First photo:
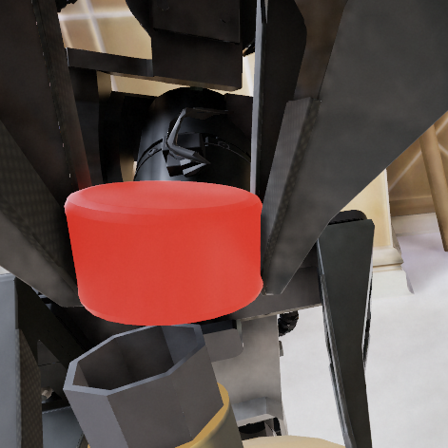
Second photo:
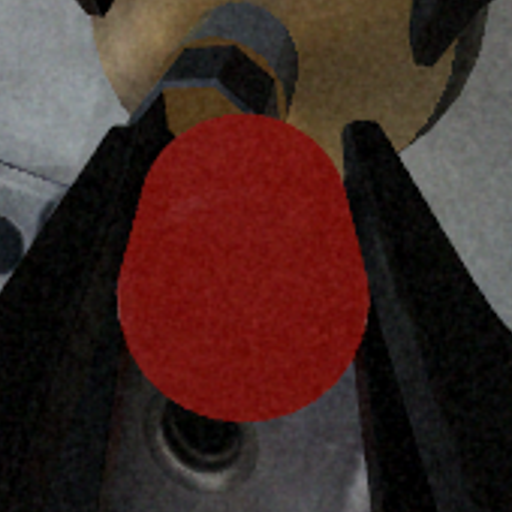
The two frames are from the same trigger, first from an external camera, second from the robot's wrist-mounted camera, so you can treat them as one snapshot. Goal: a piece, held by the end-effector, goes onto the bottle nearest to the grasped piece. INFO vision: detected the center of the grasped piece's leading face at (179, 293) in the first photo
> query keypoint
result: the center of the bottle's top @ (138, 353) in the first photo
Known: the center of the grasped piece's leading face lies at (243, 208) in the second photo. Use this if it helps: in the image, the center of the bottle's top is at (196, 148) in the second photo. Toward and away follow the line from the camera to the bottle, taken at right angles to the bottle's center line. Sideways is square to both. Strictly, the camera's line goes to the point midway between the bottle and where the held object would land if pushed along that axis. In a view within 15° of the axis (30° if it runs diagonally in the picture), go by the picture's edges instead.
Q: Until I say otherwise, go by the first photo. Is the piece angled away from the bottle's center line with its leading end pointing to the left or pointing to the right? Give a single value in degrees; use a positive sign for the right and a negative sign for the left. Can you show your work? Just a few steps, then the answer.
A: Leading end at (179, 293)
20 mm back along its center line: (171, 193)
If it were straight, that would be at (149, 194)
The difference has a component of 21.7 px to the right
At about 6.11 px/mm, that's 21.7 / 6.11 = 3.6 mm
Its back end leans asin(3.6 / 20) = 10° that way, so its leading end points to the left
Answer: -10
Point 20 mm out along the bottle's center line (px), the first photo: (105, 263)
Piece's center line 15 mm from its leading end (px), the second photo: (243, 279)
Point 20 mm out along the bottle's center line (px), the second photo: (160, 221)
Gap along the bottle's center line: 11.8 mm
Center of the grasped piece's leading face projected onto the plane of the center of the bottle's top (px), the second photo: (256, 165)
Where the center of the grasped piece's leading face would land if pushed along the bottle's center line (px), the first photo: (194, 343)
